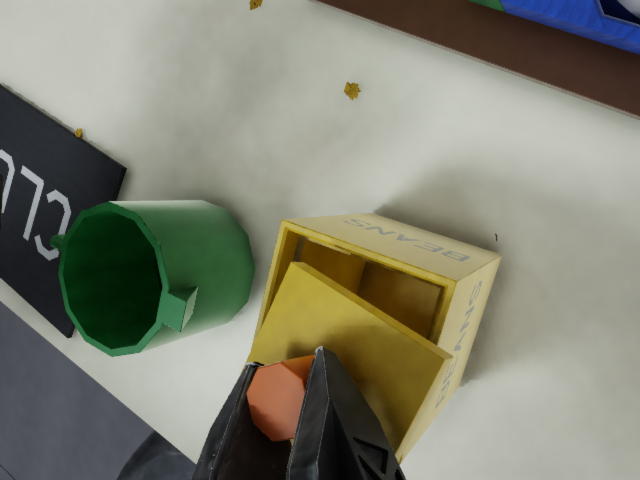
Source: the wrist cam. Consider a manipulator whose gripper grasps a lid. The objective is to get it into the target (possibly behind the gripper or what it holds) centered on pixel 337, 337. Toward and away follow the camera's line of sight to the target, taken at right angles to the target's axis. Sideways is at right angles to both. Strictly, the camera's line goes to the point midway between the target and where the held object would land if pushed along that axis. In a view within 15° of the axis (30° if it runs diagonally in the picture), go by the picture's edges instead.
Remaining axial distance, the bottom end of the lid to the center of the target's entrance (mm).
10.0 mm
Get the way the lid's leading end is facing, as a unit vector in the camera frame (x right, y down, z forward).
[0.53, 0.08, 0.85]
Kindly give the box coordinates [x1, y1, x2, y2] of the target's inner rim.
[249, 228, 446, 455]
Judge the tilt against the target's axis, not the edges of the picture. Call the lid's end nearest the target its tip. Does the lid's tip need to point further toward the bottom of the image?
No
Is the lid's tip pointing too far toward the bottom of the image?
Yes
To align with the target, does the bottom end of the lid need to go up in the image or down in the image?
Up
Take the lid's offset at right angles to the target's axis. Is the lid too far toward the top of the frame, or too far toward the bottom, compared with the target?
Too far toward the bottom
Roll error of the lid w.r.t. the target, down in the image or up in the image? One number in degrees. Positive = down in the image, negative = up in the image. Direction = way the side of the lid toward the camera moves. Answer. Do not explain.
+8
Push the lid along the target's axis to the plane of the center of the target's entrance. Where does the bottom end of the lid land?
(353, 372)
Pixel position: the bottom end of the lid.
(337, 383)
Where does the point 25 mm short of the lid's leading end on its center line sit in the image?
(279, 401)
